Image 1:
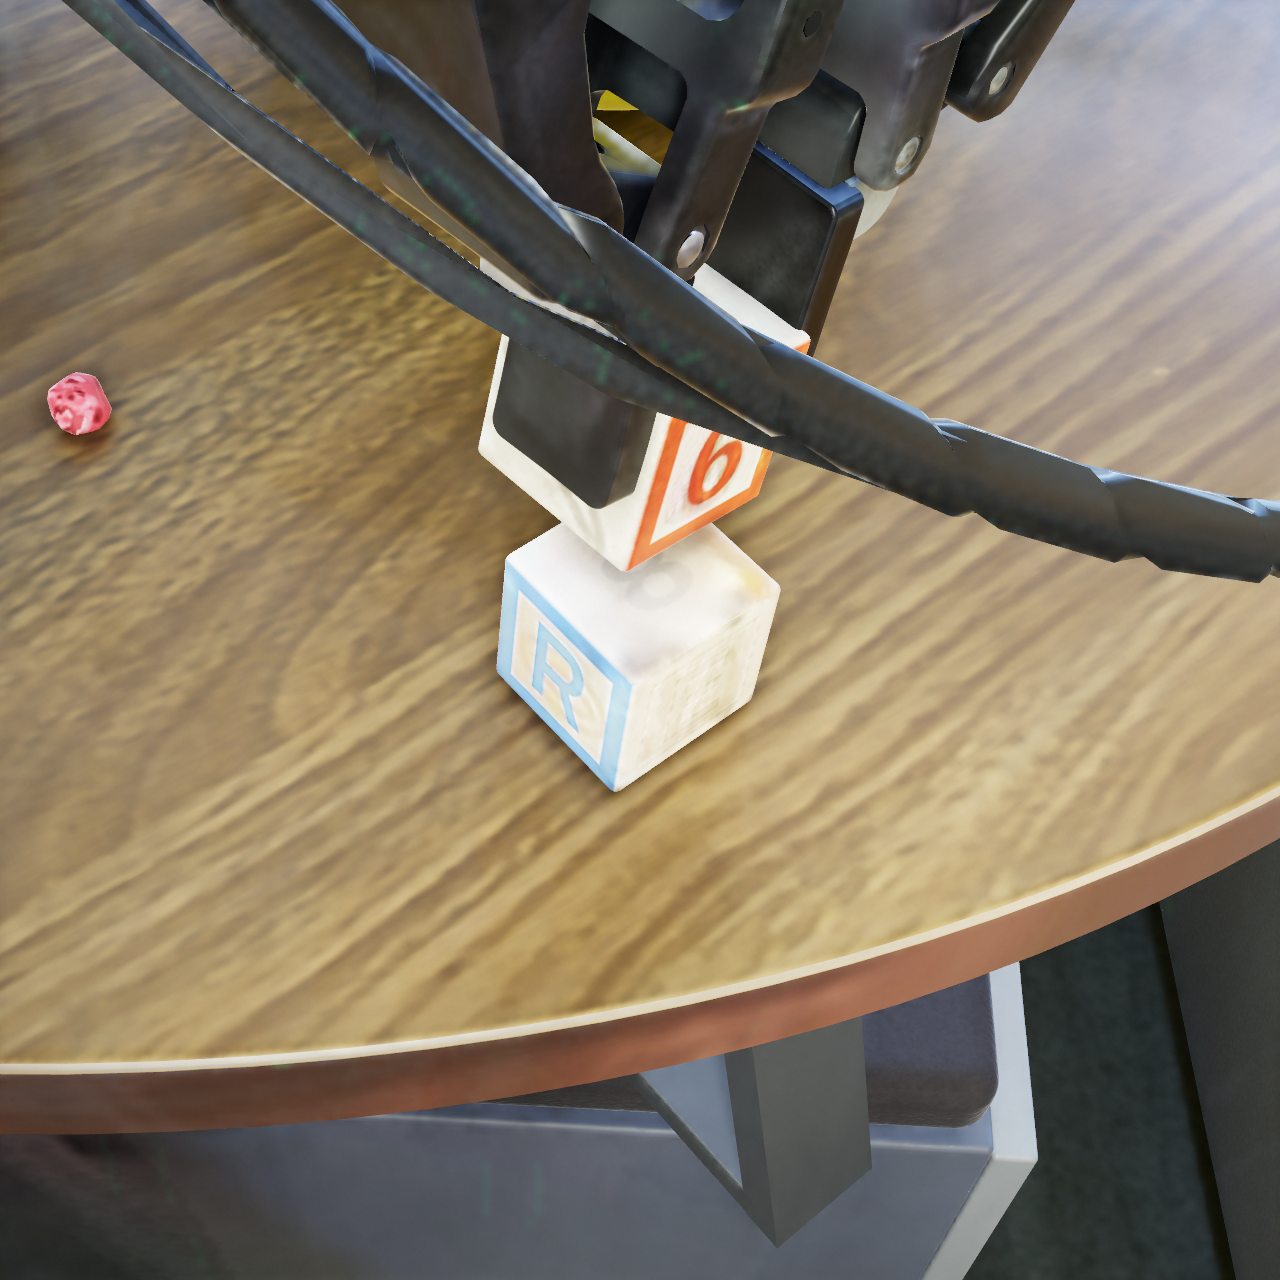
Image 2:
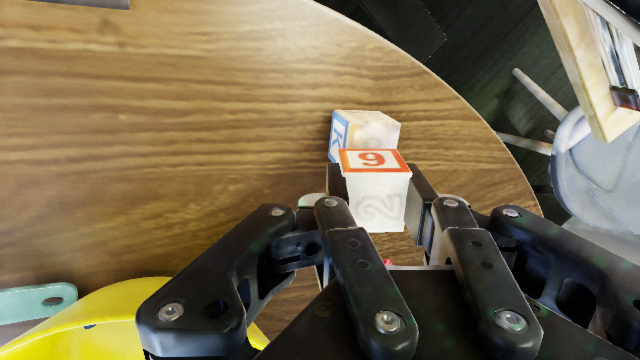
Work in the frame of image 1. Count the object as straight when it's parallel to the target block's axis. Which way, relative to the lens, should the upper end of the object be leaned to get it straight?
Toward the lens
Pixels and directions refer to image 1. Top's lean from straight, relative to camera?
9° away from the camera.
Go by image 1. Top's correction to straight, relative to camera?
9° toward the camera.
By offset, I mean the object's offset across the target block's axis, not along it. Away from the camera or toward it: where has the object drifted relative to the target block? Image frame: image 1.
Away from it
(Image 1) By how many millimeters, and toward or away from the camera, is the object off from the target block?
11.4 mm away from the camera.
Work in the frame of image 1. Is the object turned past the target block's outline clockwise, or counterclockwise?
counterclockwise
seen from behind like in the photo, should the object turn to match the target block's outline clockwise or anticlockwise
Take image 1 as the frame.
clockwise
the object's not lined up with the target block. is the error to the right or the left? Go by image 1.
to the left
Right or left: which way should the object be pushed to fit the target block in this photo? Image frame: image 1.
It should be pushed to the right.
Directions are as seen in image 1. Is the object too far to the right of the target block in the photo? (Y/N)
N
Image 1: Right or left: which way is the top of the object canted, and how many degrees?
Right, 6 degrees
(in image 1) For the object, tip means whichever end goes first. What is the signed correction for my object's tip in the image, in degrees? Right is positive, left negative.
6°
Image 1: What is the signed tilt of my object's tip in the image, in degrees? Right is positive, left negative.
-6°
